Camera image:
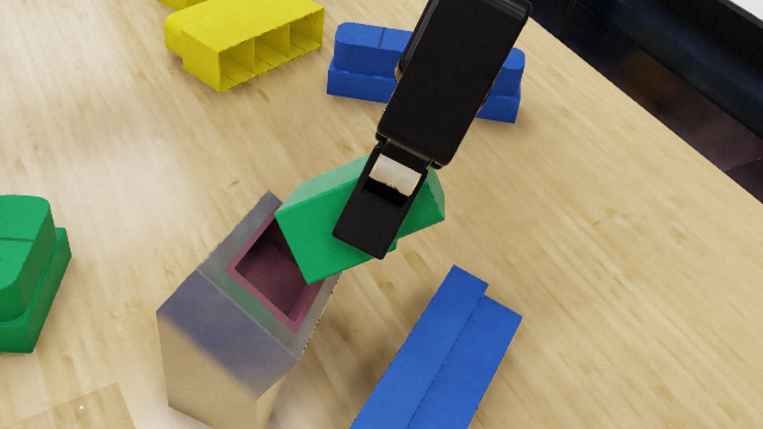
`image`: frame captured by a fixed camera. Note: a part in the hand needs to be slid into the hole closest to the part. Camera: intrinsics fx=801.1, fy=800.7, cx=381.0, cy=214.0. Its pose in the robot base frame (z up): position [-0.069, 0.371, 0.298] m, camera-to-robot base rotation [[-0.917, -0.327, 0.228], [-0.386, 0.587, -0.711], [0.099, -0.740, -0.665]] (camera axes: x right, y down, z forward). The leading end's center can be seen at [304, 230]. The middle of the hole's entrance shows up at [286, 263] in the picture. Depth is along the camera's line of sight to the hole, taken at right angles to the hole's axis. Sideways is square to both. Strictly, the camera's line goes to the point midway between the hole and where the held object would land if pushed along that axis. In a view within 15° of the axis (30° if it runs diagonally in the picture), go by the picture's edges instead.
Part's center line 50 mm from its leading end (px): [413, 184]
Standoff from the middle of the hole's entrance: 16 mm
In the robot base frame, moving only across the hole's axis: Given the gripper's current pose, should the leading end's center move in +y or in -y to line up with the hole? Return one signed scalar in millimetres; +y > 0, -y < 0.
2
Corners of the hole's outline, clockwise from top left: [278, 212], [329, 259], [294, 323], [233, 268]
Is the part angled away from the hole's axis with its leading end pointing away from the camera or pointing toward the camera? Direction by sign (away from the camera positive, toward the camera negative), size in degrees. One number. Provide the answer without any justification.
-10.0
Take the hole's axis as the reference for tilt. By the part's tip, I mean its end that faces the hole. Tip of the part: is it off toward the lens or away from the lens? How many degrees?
Toward the lens, 10.0°
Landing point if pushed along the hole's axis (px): [280, 254]
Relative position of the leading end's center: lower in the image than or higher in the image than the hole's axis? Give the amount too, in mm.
Higher, 5 mm
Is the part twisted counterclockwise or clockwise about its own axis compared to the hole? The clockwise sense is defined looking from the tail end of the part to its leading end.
Clockwise
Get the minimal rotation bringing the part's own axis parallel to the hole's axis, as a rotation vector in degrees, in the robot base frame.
[-11, 21, 4]
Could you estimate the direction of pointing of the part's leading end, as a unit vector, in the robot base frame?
[0.75, 0.46, -0.47]
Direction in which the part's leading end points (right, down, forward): [-0.91, 0.38, 0.16]
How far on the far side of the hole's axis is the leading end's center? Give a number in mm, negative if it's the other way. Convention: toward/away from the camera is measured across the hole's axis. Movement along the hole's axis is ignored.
2
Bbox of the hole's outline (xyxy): [233, 212, 329, 323]
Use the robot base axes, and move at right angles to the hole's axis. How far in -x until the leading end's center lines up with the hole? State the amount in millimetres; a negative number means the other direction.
4
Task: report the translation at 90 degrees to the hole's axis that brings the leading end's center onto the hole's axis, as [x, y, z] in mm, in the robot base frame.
[-4.2, 2.4, -1.4]
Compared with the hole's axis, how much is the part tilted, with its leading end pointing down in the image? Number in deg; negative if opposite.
-21.7
